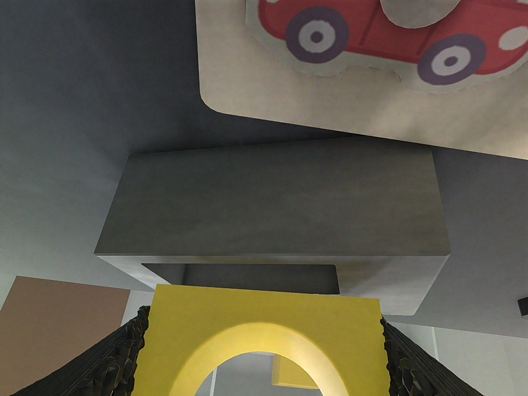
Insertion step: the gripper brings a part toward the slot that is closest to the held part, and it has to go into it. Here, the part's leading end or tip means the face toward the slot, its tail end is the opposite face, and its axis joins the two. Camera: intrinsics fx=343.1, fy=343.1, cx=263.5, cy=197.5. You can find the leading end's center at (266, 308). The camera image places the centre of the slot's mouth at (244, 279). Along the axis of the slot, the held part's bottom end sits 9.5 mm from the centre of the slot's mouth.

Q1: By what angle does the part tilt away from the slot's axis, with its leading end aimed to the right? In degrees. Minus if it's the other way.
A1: -1
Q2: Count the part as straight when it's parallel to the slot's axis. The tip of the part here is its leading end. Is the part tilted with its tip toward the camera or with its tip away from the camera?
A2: It's tilted 7° with its tip away from the camera.
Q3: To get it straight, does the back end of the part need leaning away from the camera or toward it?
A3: Away from the camera
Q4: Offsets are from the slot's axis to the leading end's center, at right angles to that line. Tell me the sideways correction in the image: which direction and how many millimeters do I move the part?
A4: Left, 7.5 mm
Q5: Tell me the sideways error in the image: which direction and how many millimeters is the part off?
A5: Right, 7.5 mm
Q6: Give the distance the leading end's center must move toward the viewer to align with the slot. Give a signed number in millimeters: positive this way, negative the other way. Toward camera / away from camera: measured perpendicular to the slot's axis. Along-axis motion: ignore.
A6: -5.8
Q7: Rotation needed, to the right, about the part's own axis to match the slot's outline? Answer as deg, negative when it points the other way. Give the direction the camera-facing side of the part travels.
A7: -14
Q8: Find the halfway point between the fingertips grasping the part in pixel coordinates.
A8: (264, 328)
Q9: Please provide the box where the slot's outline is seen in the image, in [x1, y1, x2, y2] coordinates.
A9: [139, 263, 340, 294]
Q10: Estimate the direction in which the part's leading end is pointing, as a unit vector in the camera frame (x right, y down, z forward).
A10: [0.06, -0.80, 0.60]
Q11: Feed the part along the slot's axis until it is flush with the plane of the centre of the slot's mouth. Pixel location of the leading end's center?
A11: (268, 276)
